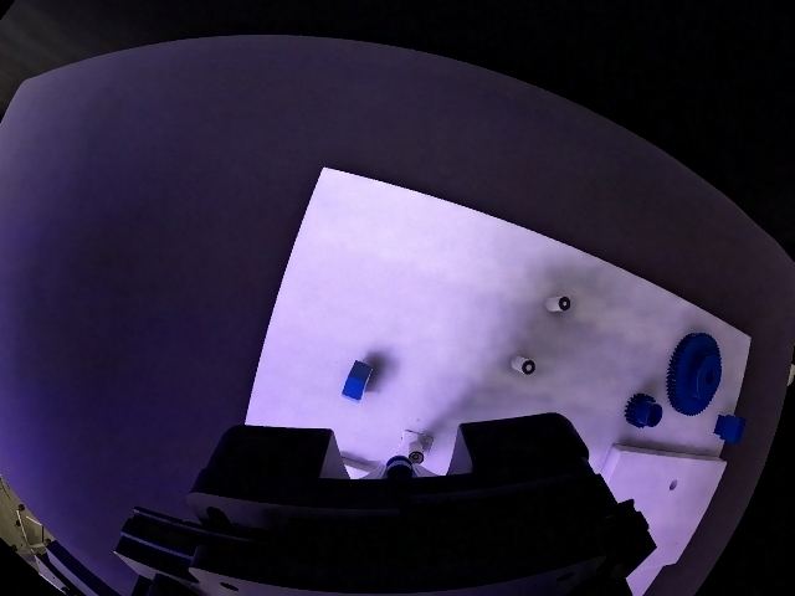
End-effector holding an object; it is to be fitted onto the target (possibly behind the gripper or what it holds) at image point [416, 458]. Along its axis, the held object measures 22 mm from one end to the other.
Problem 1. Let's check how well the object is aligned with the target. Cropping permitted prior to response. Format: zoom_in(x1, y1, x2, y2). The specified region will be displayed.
zoom_in(350, 410, 480, 540)
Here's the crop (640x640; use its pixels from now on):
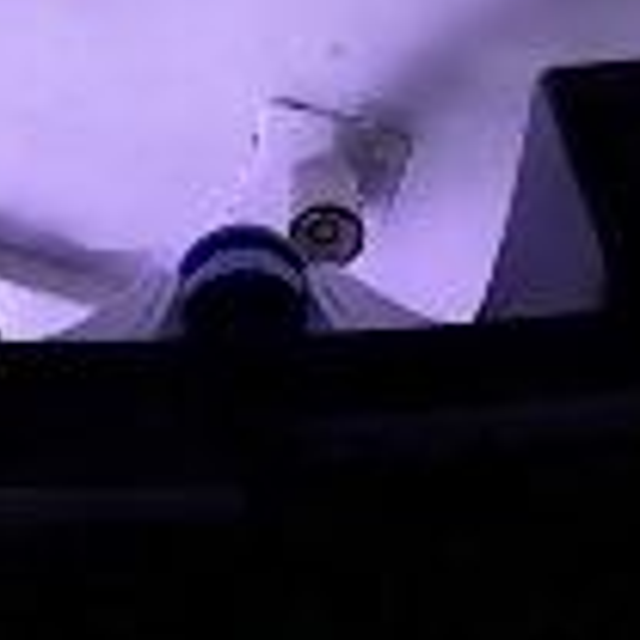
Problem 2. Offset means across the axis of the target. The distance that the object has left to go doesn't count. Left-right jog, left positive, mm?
-8.8 mm
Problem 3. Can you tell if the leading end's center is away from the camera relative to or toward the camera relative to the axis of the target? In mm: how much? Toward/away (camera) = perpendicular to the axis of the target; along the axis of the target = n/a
1.8 mm away
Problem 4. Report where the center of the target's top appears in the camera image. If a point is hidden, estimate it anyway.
(326, 239)
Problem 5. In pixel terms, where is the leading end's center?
(244, 287)
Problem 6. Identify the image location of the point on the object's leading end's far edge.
(248, 350)
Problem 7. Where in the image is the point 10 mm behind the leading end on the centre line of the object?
(246, 318)
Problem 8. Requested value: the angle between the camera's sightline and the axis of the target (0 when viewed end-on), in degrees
25
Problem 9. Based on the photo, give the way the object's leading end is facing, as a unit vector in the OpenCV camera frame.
[-0.02, 0.18, 0.98]
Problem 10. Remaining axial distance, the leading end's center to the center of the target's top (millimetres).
7.0 mm
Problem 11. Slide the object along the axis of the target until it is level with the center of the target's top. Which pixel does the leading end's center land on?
(244, 258)
